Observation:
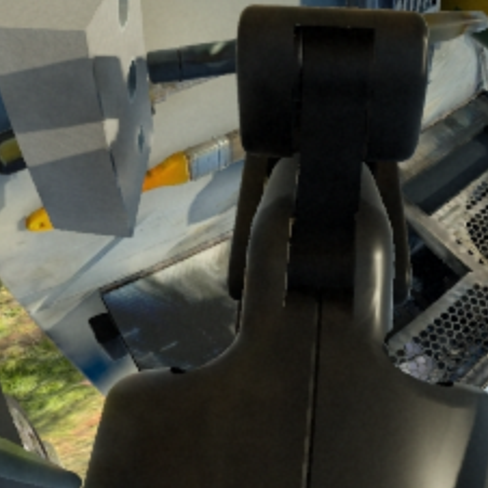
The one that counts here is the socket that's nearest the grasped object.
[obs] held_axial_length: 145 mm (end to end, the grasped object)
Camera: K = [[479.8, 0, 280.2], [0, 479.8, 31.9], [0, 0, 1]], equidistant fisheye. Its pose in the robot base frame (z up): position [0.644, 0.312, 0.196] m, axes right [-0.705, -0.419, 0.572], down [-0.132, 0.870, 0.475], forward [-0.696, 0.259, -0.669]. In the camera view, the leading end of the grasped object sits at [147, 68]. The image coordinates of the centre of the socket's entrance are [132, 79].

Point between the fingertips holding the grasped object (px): [325, 36]
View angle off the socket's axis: 76.8°
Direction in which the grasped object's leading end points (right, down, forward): [-0.98, 0.13, -0.17]
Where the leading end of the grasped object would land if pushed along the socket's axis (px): [134, 67]
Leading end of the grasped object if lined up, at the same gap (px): [146, 80]
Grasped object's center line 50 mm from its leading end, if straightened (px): [292, 73]
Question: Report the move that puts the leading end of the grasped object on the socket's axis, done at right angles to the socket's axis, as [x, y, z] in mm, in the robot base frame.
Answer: [1.1, 2.9, 3.5]
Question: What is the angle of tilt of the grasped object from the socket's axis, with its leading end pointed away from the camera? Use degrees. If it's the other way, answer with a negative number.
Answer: -4.6
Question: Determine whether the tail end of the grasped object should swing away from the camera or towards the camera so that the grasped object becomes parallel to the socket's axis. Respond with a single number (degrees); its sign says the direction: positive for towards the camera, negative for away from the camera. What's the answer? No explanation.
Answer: 4.6
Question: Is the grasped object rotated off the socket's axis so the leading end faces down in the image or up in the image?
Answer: Down
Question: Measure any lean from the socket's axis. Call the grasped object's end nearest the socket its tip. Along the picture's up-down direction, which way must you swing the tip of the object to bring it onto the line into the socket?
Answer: Upward
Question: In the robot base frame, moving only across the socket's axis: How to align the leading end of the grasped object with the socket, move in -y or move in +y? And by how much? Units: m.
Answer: +y, 0.003 m
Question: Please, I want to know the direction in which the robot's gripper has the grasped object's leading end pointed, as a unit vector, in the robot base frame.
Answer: [0.79, 0.48, -0.38]
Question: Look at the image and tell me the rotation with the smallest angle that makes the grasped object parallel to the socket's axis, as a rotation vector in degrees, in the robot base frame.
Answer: [-7, 8, -4]
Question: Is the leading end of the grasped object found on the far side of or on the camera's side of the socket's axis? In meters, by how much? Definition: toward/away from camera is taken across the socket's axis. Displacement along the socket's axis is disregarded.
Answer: Unclear from this view: probably between 0.010 m to the camera's side and 0.005 m to the far side. A closer look or another angle would help.
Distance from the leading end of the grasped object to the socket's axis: 0.005 m
